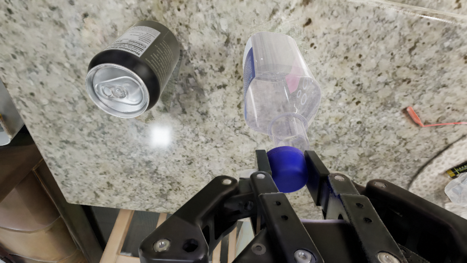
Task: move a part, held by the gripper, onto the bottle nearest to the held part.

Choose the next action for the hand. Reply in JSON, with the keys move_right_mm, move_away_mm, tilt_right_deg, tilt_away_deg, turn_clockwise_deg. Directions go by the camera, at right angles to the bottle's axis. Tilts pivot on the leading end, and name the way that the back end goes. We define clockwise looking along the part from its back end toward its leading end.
{"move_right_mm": 8.2, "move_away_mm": -5.9, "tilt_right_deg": 1, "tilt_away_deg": -4, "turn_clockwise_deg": 0}
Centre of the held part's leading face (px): [283, 160]
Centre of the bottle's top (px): [292, 147]
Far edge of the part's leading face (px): [286, 172]
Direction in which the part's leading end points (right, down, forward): [0.02, -0.69, 0.73]
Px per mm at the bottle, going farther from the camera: 1.0
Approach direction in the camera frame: [0.02, -0.63, 0.77]
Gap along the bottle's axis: 5 mm
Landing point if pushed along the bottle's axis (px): [282, 155]
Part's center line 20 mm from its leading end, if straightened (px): [287, 181]
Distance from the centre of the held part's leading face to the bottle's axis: 10 mm
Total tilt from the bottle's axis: 3.9°
